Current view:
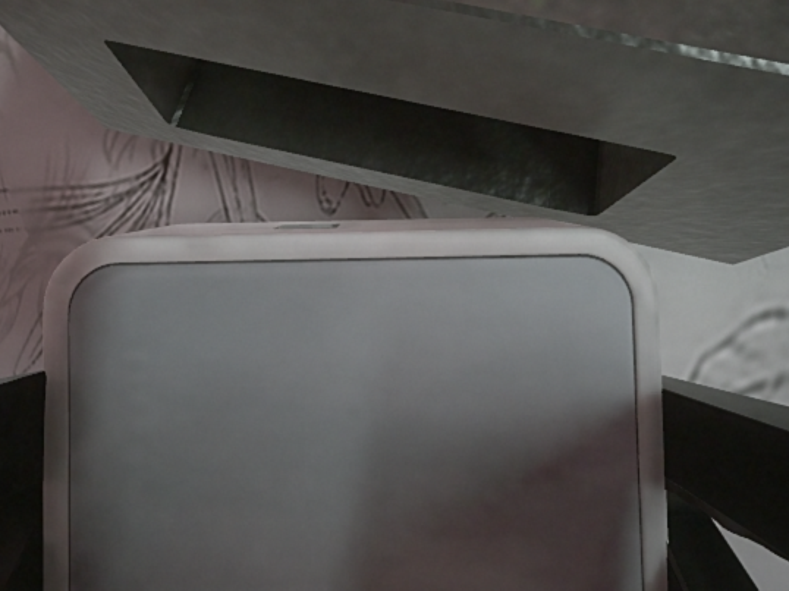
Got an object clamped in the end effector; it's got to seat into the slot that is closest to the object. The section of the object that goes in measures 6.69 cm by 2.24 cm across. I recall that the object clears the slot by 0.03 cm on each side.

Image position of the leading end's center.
x=352, y=225
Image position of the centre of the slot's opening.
x=376, y=138
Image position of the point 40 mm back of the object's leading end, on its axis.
x=358, y=543
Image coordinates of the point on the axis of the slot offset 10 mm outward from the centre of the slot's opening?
x=358, y=207
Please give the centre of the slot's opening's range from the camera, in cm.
7.1 cm
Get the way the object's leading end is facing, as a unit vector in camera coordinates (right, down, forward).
[-0.02, -1.00, 0.04]
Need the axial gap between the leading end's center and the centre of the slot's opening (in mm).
12 mm
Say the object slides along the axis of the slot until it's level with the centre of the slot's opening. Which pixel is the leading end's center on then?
x=372, y=142
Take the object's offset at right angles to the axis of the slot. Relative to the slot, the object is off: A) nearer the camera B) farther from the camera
B
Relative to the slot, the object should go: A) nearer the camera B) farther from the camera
A
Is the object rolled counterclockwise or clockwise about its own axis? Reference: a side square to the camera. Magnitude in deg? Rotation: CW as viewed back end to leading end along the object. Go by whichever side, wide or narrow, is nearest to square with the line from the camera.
Counterclockwise, 2.9°
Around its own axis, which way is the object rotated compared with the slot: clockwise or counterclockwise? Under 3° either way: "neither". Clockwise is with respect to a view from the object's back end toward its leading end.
neither
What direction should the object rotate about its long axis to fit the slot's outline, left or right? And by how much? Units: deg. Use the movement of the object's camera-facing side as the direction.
Left, 1.0°
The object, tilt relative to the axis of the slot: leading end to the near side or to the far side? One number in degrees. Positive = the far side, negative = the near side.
-19.6
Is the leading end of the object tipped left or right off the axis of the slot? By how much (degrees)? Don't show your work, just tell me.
Left, 15.3°
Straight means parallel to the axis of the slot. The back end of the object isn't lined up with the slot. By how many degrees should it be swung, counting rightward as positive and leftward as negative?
-15.3°
